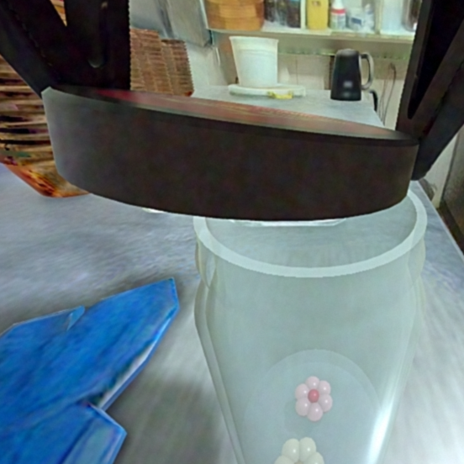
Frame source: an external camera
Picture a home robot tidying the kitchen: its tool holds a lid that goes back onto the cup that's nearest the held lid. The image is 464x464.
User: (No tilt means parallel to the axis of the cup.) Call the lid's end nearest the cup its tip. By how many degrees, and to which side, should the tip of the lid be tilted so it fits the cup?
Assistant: 8° to the right

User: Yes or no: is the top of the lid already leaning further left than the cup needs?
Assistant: no

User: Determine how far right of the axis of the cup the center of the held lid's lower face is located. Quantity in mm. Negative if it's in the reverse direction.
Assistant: -13.0

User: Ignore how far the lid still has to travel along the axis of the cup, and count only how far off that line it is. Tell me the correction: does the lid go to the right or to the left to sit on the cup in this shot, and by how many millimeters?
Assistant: To the right, 13.0 millimeters

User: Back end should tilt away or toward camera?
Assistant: toward

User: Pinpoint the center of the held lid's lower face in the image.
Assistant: (262, 161)

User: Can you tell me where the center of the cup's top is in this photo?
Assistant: (314, 199)

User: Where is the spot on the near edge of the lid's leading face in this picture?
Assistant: (244, 220)

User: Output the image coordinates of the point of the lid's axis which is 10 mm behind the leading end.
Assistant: (264, 119)

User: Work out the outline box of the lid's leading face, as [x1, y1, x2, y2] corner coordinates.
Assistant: [55, 135, 406, 220]

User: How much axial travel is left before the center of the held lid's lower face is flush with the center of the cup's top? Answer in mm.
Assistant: 11.3 mm

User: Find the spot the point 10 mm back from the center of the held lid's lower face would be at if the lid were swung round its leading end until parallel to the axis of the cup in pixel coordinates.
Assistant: (258, 119)

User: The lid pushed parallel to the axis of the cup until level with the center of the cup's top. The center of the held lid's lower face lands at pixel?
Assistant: (266, 201)

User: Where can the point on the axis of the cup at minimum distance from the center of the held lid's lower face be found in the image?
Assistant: (314, 160)
